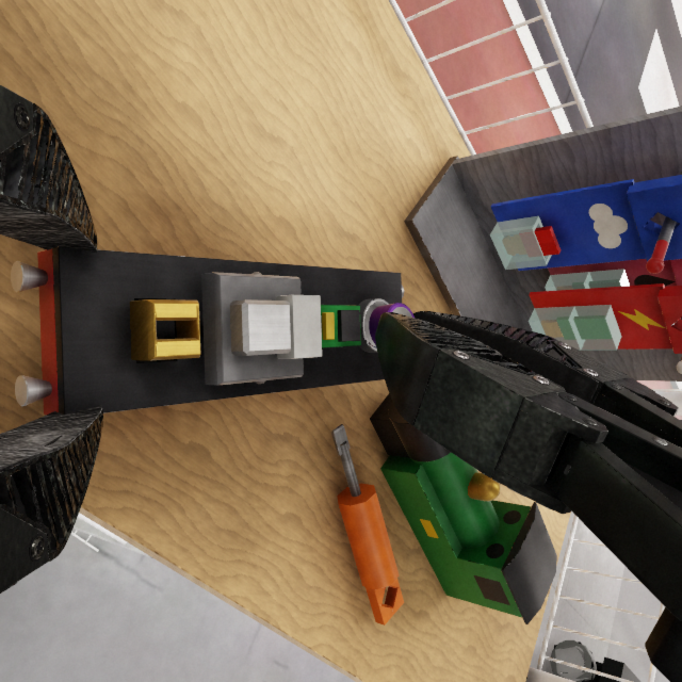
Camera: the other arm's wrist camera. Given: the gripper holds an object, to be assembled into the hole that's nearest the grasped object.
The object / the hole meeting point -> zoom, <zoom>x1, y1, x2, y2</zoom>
<zoom>300, 270, 430, 400</zoom>
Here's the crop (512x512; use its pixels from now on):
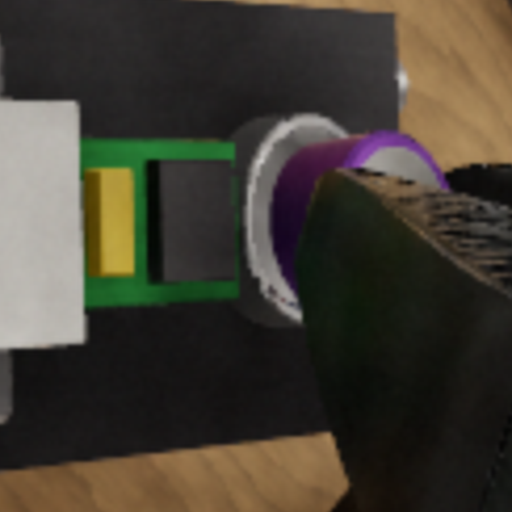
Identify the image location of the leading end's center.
(326, 230)
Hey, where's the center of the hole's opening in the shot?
(313, 219)
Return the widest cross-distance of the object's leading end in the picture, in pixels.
177 px
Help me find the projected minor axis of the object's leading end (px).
118 px
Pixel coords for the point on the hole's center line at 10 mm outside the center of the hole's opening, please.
(387, 216)
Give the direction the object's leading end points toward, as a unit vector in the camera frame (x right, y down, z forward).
[-0.69, 0.09, 0.72]
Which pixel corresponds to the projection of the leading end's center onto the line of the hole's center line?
(398, 216)
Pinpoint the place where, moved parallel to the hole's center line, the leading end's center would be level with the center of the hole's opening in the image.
(240, 233)
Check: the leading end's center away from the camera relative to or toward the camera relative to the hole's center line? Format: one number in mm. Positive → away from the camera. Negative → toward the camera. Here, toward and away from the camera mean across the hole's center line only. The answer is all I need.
-12.2
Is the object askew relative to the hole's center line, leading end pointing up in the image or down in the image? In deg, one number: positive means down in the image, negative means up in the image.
4.8
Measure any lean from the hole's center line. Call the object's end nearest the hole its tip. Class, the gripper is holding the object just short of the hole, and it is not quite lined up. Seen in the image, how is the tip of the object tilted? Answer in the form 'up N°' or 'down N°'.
down 4.8°
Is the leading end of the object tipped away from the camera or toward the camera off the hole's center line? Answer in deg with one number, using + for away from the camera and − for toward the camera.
3.9
